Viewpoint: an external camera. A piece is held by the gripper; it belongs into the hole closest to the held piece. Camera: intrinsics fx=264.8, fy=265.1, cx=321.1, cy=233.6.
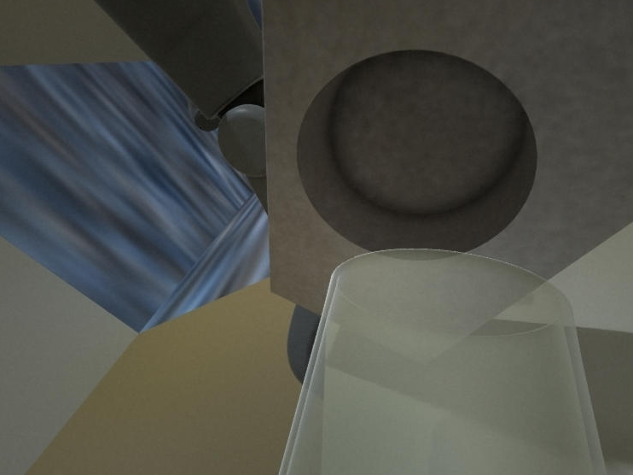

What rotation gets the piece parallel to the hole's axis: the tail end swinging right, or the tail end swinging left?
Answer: Left
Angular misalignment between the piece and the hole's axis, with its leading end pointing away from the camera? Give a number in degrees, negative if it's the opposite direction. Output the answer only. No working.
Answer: -13
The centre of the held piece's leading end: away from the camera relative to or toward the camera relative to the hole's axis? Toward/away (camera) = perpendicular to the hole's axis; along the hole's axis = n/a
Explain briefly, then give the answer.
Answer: Leading end at [431, 301], hole at [395, 182]
Gap along the axis ≈ 18.3 mm
Pushed straight in, it lands at [438, 259]
Its miss has a component of 65.2 px away from the camera
Scale that way ≈ 2.37 px/mm
Offset = 65.2 / 2.37 = 27.5 mm
Final answer: Away
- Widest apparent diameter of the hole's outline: 241 px
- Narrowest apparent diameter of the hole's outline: 209 px
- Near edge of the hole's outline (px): [416, 49]
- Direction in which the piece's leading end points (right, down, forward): [0.26, -0.82, 0.51]
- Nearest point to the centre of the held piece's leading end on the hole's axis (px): [379, 220]
